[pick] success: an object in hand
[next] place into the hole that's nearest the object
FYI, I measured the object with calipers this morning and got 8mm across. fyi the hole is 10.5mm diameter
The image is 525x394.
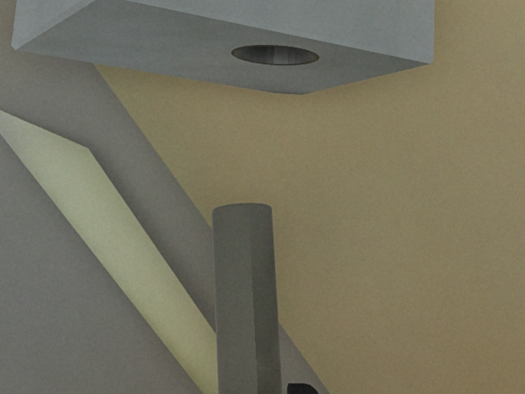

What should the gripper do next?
Swing the object's tail end 6° left and 7° farther from the camera, pivoting on its leading end. Move the object 3 mm right. Then guide it straight in.

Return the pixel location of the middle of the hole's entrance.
[275, 55]

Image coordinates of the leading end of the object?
[241, 207]

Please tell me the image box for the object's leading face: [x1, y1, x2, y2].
[211, 202, 271, 213]

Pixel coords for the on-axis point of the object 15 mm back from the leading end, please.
[247, 324]

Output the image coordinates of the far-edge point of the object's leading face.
[242, 212]

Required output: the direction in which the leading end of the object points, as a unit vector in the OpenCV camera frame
[-0.07, -0.95, 0.32]

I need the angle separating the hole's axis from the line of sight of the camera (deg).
77

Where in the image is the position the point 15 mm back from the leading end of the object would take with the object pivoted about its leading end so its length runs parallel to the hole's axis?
[234, 324]

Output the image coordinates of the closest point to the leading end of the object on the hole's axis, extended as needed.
[266, 208]

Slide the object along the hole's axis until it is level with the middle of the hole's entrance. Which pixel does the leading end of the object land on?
[251, 54]
